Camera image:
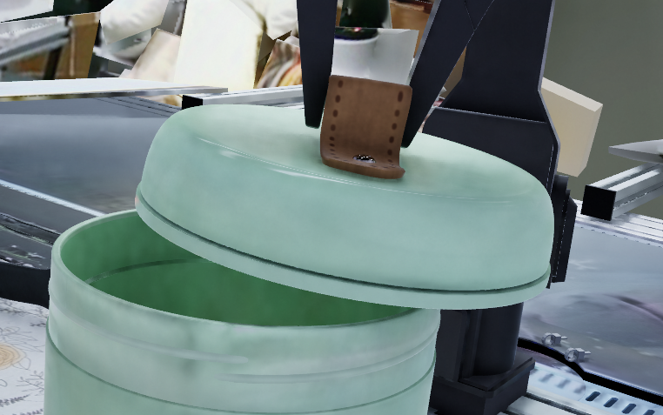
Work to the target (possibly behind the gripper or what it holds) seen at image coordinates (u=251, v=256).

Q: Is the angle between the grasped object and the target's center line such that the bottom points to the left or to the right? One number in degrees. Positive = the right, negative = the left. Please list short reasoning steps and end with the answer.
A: Bottom at (342, 232)
30 mm back along its center line: (363, 125)
If it were straight, that would be at (354, 123)
The difference has a component of 8.9 px to the right
At about 3.77 px/mm, that's 8.9 / 3.77 = 2.4 mm
Its rear end leans asin(2.4 / 30) = 5° that way, so its bottom points to the left
=> -5
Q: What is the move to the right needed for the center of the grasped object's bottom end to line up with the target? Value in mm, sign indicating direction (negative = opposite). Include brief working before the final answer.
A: Bottom at (342, 232), target at (251, 256)
Gap along the axis ≈ 8.3 mm
Pushed straight on, it lands at (339, 261)
Its miss has a component of 87.5 px to the right
Scale that way ≈ 3.68 px/mm
Offset = 87.5 / 3.68 = 23.8 mm
=> -23.8
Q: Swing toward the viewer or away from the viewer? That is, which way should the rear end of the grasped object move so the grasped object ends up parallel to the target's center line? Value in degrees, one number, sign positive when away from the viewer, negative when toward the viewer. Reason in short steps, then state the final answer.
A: Bottom at (342, 232)
30 mm back along its center line: (363, 125)
If it were straight, that would be at (354, 123)
The difference has a component of 0.2 px away from the viewer
At about 0.66 px/mm, that's 0.2 / 0.66 = 0.3 mm
Its rear end leans asin(0.3 / 30) = 1° that way, so its bottom points toward the viewer
=> -1
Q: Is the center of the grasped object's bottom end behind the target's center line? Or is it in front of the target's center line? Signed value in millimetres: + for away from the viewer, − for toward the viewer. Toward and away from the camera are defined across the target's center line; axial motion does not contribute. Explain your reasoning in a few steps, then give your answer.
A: Bottom at (342, 232), target at (251, 256)
Gap along the axis ≈ 8.3 mm
Pushed straight on, it lands at (339, 261)
Its miss has a component of 4.0 px away from the viewer
Scale that way ≈ 1.1 px/mm
Offset = 4.0 / 1.1 = 3.6 mm
=> 3.6
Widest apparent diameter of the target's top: 393 px
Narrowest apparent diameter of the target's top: 119 px
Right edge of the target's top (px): (444, 276)
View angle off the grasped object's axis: 75 degrees
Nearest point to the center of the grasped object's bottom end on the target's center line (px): (254, 226)
